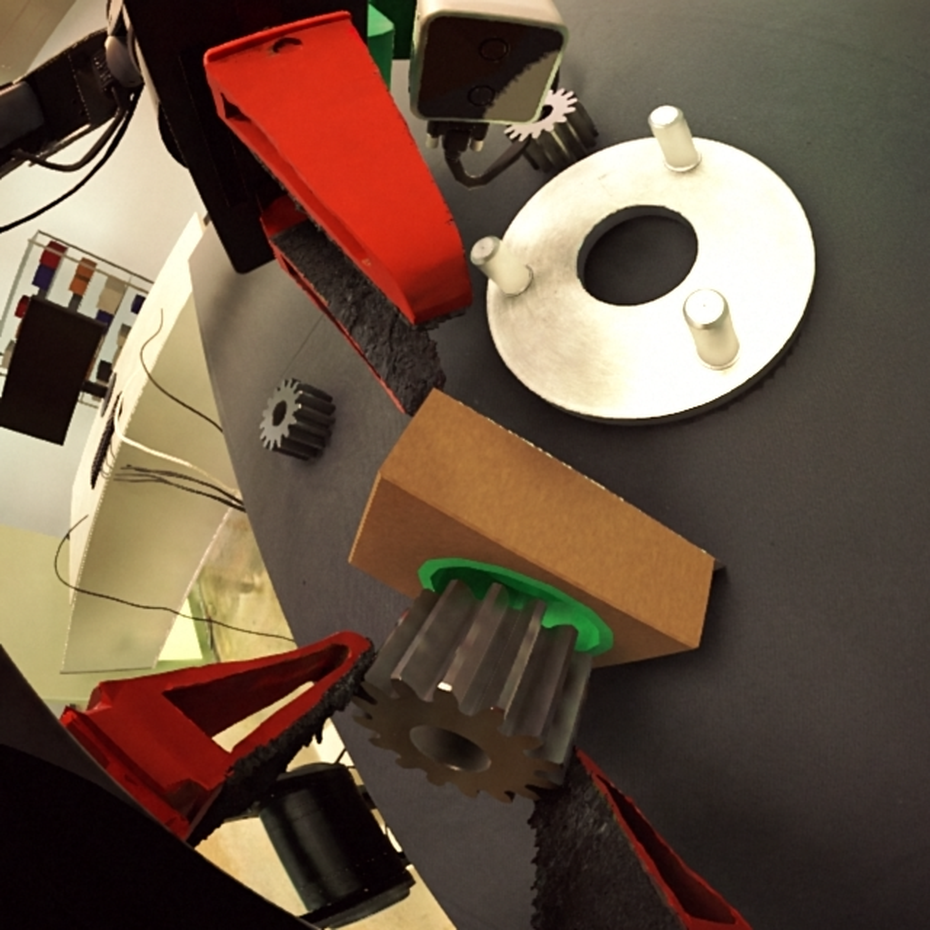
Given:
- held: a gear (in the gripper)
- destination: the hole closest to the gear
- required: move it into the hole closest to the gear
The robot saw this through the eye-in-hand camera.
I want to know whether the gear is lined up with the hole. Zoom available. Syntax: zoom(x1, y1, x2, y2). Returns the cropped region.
zoom(350, 380, 740, 770)
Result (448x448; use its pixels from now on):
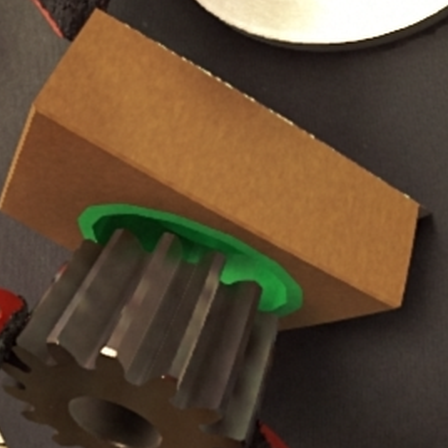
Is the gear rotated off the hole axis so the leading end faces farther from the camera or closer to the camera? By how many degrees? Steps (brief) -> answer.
If it were straight, the gear would be seen about 77° from end-on
It's seen about 53° from end-on
Its tail end leans 77 - 53 = 24° closer to the camera, so its leading end points farther from the camera
Final answer: farther, 24°
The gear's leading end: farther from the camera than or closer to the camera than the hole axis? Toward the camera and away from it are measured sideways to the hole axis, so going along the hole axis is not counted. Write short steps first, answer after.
Leading end at [166, 314], hole at [186, 269]
Gap along the axis ≈ 13.3 mm
Pushed straight in, it lands at [192, 253]
Its miss has a component of 16.4 px closer to the camera
Scale that way ≈ 1.63 px/mm
Offset = 16.4 / 1.63 = 10.1 mm
Final answer: closer
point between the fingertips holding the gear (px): [143, 370]
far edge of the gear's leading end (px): [142, 367]
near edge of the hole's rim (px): [202, 232]
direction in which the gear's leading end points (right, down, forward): [0.37, -0.45, 0.82]
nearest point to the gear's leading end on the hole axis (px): [163, 325]
